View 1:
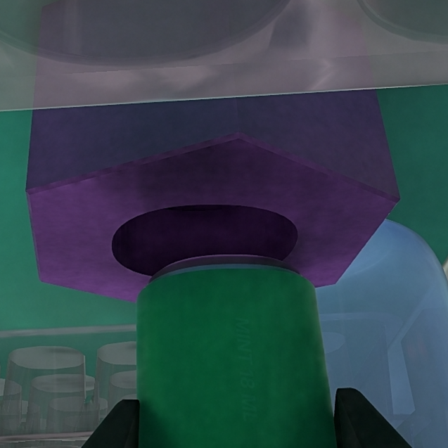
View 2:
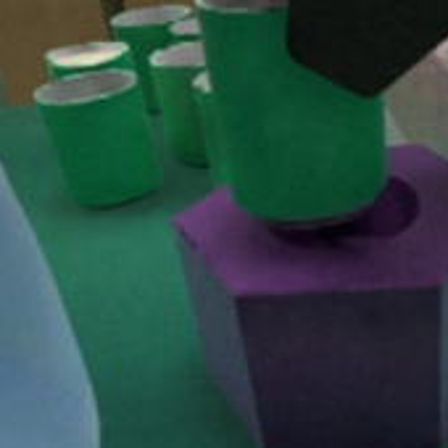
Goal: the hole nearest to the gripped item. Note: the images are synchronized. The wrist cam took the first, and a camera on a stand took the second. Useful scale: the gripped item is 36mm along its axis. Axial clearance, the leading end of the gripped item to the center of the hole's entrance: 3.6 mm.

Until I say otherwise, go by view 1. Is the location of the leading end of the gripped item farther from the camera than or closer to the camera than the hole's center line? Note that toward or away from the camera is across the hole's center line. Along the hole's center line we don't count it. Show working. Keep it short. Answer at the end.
View 1: leading end at x=223, y=277, hole at x=204, y=245
View 2: leading end at x=311, y=200, hole at x=341, y=207
Let g be the gap along the axis, d the offset away from view 1's camera, and s the offset to the right in view 1
s ≈ 2.9 mm
In view 1 it looks 5.7 mm out along the axis: 0.9 g + 0.43 d - 0.01 s = 5.7
In view 2 it looks -5.4 mm across the axis (right is positive): -0.99 d + 0.11 s = -5.4
Solving: g = 3.6 mm, d = 5.8 mm
Answer: Farther
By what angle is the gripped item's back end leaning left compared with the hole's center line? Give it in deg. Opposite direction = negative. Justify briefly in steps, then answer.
Leading end at x=223, y=277
20 mm back along its center line: x=231, y=392
If it were straight, that would be at x=231, y=392
The difference has a component of 0.1 px right
At about 6.21 px/mm, that's 0.1 / 6.21 = 0.0 mm
Its back end leans asin(0.0 / 20) = 0° that way
Answer: 0
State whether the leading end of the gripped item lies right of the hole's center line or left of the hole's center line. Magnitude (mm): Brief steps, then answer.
Leading end at x=223, y=277, hole at x=204, y=245
Gap along the axis ≈ 3.6 mm
Pushed straight in, it lands at x=221, y=258
Its miss has a component of 16.6 px right
Scale that way ≈ 5.72 px/mm
Offset = 16.6 / 5.72 = 2.9 mm
Answer: 2.9 mm right
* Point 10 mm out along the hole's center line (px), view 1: x=207, y=301
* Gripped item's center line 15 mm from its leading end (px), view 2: x=302, y=118
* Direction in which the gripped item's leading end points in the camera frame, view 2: [0.09, 0.77, 0.63]
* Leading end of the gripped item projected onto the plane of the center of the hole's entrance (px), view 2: x=313, y=218
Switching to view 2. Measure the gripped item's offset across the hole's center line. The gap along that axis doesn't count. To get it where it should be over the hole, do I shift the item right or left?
right
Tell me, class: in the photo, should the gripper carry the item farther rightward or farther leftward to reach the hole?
It should carry it farther rightward.
